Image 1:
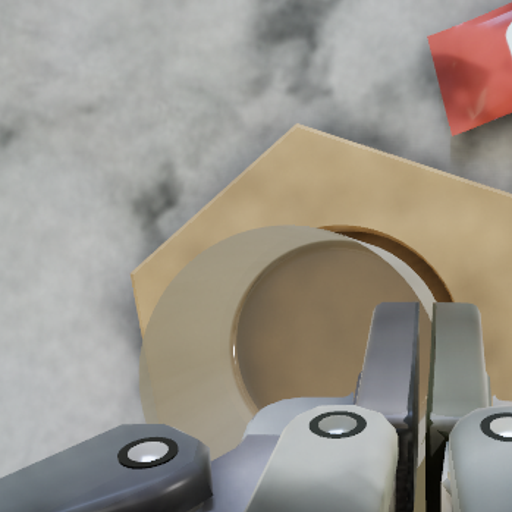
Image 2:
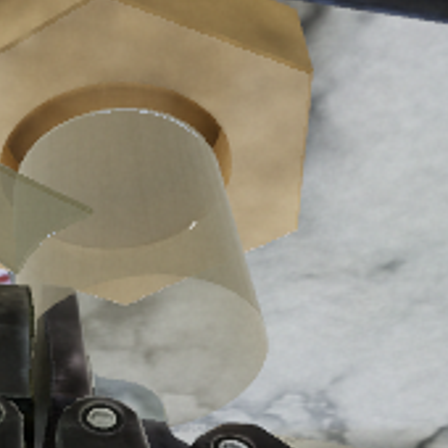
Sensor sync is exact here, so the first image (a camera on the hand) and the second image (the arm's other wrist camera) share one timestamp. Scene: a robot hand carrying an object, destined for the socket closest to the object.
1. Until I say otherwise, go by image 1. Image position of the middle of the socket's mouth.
[339, 347]
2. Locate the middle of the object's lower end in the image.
[337, 348]
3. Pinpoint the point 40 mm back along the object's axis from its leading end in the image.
[297, 373]
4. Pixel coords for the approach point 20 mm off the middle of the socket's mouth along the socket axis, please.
[328, 353]
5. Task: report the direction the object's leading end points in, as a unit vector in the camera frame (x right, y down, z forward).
[0.15, -0.05, 0.99]
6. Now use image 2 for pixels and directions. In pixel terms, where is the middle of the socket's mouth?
[115, 172]
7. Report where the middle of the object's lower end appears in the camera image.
[115, 183]
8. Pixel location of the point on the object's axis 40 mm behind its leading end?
[137, 327]
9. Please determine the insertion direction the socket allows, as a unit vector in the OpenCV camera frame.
[0.00, -0.72, 0.69]
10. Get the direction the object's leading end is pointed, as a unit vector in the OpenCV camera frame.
[-0.05, -0.69, 0.72]
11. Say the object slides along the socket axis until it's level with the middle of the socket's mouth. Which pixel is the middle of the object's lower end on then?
[115, 172]
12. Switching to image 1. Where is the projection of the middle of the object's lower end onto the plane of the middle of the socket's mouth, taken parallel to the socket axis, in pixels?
[339, 347]
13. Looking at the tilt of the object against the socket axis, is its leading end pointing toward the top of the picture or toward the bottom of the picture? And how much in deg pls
Up, 2 degrees
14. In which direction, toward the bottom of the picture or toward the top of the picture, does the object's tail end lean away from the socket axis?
Down
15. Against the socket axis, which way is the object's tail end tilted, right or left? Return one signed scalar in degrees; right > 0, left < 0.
-3
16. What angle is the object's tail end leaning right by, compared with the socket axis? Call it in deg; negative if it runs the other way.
-3
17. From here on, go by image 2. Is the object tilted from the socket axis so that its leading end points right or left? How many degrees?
Left, 3 degrees
